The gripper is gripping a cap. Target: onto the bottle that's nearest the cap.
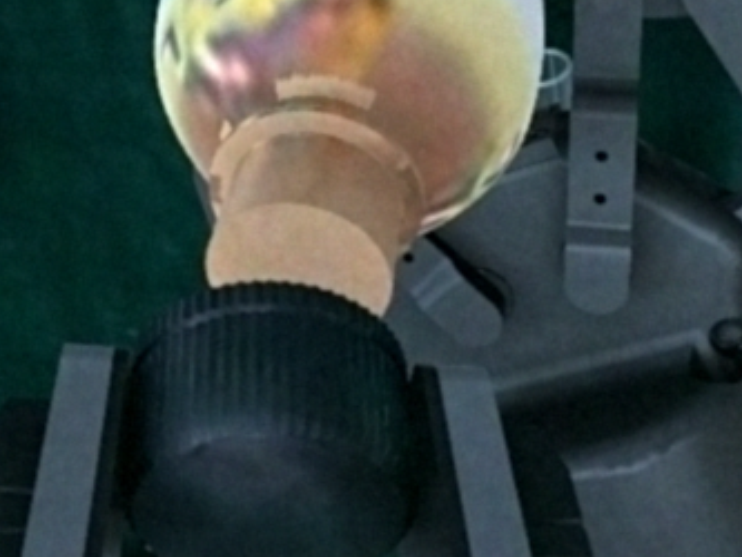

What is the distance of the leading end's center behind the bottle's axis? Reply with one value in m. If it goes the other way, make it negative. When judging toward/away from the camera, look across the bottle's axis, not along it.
-0.0115
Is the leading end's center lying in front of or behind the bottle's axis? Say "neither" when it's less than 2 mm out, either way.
In front
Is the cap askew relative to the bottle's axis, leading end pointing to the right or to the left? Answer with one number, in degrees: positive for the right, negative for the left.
-10
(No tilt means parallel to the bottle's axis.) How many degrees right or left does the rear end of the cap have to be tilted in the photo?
10° left.
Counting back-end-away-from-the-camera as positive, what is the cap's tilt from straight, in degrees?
2 degrees
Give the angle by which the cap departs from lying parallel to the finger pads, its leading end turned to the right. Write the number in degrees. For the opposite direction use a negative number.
0
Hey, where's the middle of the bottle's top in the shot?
(297, 276)
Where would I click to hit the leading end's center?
(267, 375)
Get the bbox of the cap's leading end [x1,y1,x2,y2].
[128, 279, 406, 459]
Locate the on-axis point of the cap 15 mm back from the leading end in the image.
(268, 499)
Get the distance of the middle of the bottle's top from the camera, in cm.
16.2 cm
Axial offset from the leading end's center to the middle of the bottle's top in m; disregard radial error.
0.0276 m
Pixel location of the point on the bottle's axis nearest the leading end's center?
(261, 445)
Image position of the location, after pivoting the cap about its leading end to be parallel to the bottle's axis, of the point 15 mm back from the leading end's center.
(241, 491)
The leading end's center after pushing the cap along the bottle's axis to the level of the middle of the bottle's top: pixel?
(303, 210)
